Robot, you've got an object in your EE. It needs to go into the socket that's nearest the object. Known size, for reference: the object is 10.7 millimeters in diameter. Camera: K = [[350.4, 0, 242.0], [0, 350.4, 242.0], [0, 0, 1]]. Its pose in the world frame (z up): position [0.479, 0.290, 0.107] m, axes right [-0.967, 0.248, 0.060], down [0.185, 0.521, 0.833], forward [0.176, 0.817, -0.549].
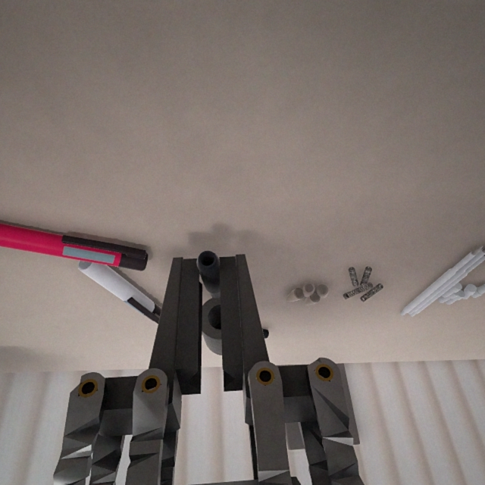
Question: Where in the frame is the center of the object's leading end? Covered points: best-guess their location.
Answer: (216, 291)
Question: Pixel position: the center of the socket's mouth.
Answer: (220, 316)
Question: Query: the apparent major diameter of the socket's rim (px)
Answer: 26 px
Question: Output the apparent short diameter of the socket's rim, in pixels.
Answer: 25 px
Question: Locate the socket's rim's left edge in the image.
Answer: (207, 319)
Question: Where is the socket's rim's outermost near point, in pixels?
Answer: (223, 329)
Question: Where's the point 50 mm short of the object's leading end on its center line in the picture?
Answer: (207, 259)
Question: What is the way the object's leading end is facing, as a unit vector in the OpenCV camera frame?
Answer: [0.01, 0.41, 0.91]
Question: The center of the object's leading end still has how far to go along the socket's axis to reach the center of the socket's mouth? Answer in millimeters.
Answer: 22 mm
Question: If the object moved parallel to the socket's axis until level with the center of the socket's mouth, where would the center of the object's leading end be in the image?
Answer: (219, 306)
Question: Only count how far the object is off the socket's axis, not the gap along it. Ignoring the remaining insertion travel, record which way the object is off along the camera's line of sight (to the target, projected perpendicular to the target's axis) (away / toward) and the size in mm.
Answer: Away, 7 mm
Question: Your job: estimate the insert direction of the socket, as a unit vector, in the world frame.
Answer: [0.22, 0.98, 0.00]
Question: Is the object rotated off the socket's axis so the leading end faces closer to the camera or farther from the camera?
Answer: Farther
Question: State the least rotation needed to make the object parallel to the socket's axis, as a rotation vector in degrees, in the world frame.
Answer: [9, -2, 0]
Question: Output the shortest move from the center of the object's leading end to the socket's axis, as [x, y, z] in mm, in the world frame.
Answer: [-0.6, 0.1, 6.7]
